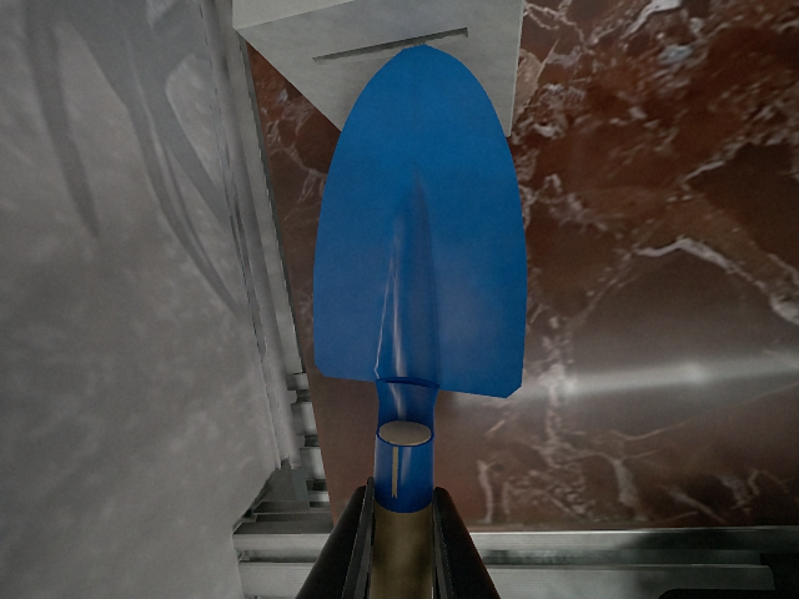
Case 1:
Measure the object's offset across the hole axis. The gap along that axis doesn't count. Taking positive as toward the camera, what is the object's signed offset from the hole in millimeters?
+4 mm
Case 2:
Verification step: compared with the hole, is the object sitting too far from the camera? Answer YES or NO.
NO
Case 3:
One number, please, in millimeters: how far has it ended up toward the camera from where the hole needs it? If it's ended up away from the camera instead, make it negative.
+4 mm
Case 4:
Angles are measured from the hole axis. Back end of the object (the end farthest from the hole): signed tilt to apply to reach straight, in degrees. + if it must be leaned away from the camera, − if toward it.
2°
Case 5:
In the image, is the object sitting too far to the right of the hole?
Yes
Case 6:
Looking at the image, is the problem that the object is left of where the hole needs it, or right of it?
It's right of it.
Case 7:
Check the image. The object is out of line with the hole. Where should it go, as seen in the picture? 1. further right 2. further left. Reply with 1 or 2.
2
